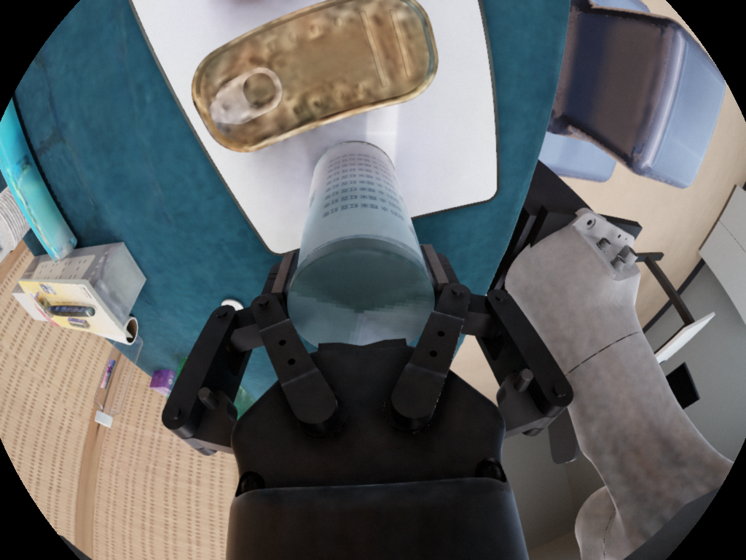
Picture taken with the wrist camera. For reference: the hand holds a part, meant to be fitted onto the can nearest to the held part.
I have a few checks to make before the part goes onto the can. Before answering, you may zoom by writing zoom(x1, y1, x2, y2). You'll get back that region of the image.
zoom(220, 160, 490, 430)
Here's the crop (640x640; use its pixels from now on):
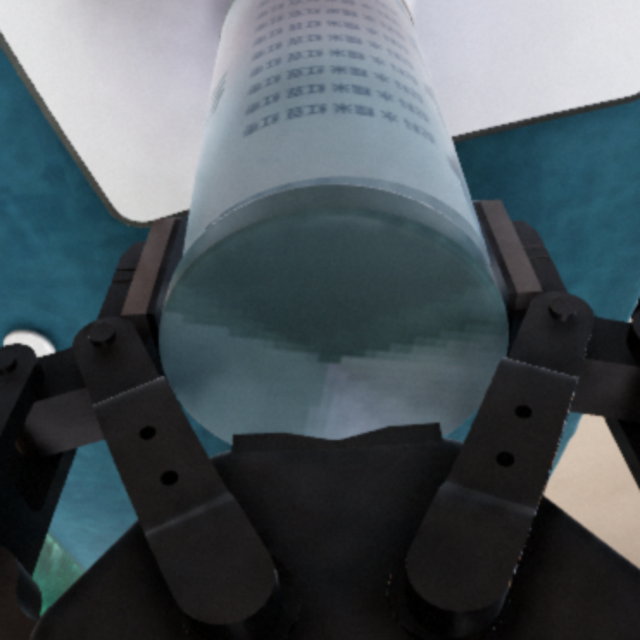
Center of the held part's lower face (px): (333, 329)
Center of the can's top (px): (336, 301)
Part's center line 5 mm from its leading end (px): (333, 347)
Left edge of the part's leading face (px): (169, 337)
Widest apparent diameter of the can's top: 313 px
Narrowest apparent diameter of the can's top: 211 px
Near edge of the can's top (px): (329, 175)
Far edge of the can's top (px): (342, 388)
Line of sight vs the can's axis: 49°
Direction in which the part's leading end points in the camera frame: [-0.06, -0.61, 0.79]
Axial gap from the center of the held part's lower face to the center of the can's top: 8.0 mm
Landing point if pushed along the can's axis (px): (331, 299)
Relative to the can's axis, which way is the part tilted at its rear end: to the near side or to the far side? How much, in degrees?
10° to the near side
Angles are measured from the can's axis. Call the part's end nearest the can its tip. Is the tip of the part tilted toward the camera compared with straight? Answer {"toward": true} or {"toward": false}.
{"toward": false}
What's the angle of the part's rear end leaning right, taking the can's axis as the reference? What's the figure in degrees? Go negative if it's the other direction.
-1
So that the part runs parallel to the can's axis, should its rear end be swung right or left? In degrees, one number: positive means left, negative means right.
-1
